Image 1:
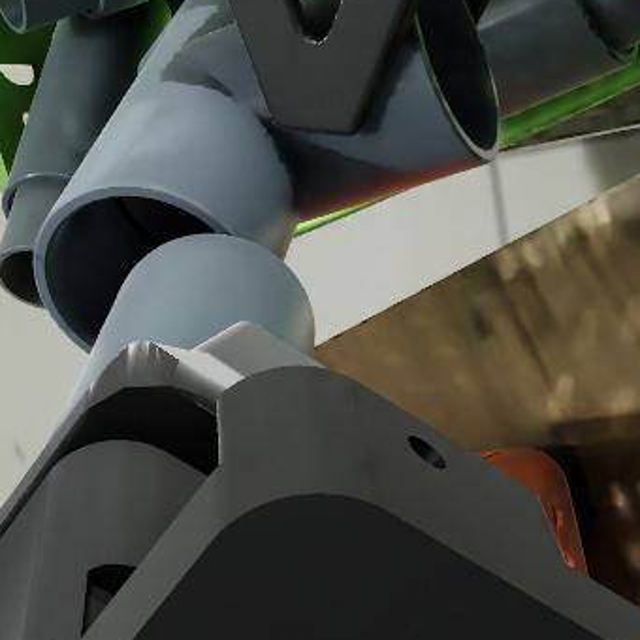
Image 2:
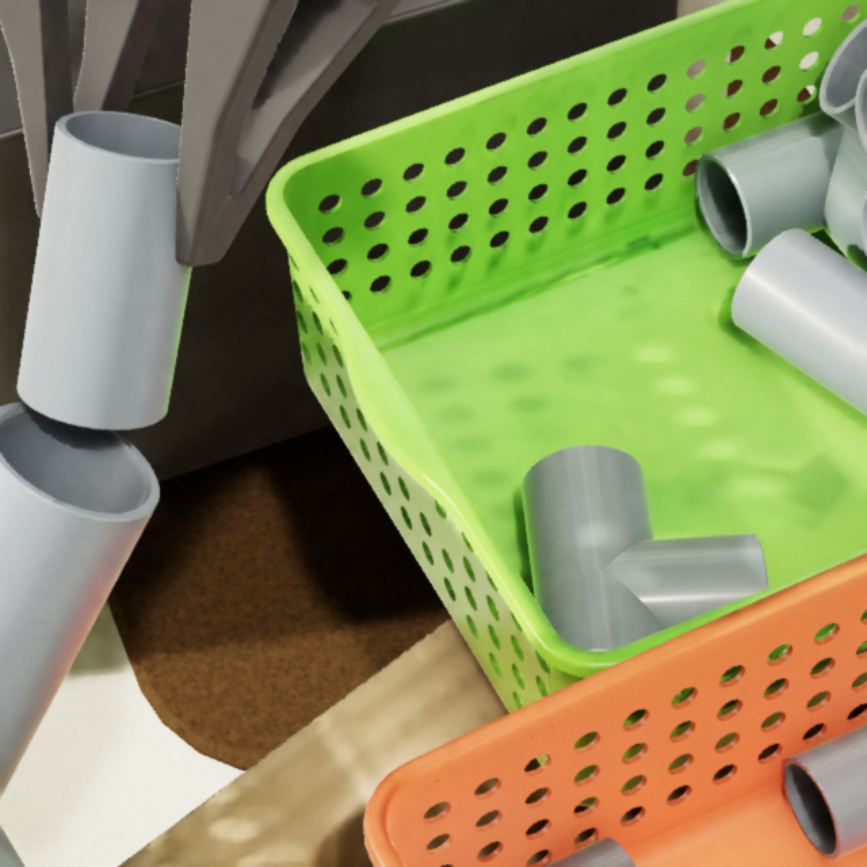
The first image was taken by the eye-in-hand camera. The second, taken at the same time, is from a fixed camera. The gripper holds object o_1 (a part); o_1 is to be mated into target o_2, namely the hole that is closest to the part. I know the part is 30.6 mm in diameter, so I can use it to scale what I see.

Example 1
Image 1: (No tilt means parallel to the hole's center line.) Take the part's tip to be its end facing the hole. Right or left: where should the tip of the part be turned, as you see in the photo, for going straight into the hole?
right
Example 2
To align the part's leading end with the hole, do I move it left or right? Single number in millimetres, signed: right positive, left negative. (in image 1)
-12.3
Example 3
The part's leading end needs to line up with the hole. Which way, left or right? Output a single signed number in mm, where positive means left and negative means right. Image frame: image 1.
+12.3
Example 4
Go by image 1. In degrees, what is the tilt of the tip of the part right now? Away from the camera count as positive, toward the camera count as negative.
+17°
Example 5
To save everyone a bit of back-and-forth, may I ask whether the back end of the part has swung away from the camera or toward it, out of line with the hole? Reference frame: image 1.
Toward
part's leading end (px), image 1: (213, 329)
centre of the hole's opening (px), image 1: (145, 287)
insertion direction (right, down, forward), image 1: [0.28, -0.54, 0.79]
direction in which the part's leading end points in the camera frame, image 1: [0.15, -0.33, 0.93]
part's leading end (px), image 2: (92, 398)
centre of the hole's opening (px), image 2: (73, 459)
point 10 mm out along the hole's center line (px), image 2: (93, 420)
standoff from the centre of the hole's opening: 7.2 mm
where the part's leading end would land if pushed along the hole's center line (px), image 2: (78, 426)
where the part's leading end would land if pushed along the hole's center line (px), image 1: (225, 301)
